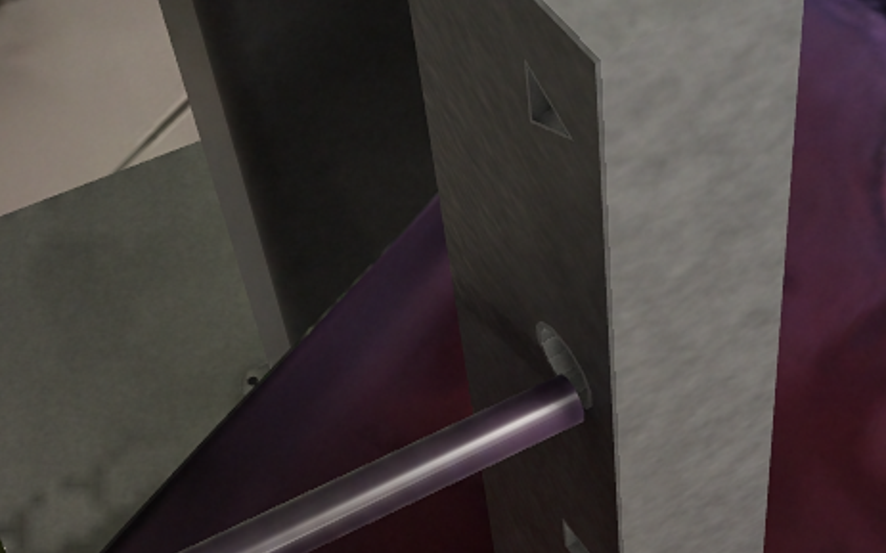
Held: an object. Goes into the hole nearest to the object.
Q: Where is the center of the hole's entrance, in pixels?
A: (563, 365)
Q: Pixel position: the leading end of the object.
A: (571, 397)
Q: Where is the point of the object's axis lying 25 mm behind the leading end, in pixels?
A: (423, 472)
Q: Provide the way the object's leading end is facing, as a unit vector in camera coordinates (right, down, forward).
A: [0.87, -0.42, 0.26]
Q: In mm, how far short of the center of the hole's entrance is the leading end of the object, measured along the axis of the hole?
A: 1.1 mm
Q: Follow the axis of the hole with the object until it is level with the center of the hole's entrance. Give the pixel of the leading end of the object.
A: (577, 394)
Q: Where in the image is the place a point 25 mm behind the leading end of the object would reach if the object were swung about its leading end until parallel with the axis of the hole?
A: (427, 482)
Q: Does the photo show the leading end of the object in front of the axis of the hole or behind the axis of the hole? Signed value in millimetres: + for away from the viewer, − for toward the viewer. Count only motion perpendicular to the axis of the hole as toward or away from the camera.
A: 1.4
